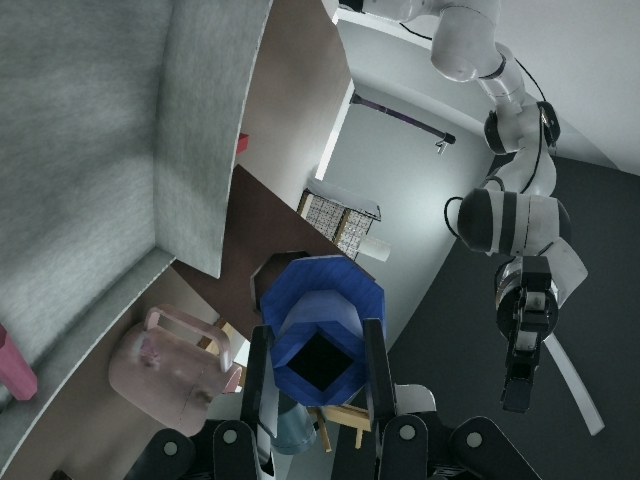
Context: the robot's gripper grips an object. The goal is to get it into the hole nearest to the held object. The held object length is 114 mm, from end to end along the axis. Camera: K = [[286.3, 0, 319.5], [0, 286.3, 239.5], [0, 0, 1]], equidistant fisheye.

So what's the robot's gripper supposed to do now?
Tilt the object's rear end 6° up in the image, pivoting on its leading end. Move the object 26.5 mm left and 1.6 mm up in the image. Then slide it straight in.
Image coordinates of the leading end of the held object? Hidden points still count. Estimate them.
(325, 295)
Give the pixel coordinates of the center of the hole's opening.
(290, 292)
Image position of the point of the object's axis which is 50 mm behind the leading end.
(323, 315)
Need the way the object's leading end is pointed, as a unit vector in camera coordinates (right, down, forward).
[0.04, -0.03, 1.00]
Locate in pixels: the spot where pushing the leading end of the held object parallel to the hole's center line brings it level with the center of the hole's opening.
(325, 294)
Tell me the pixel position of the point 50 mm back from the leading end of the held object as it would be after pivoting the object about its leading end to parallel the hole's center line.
(326, 305)
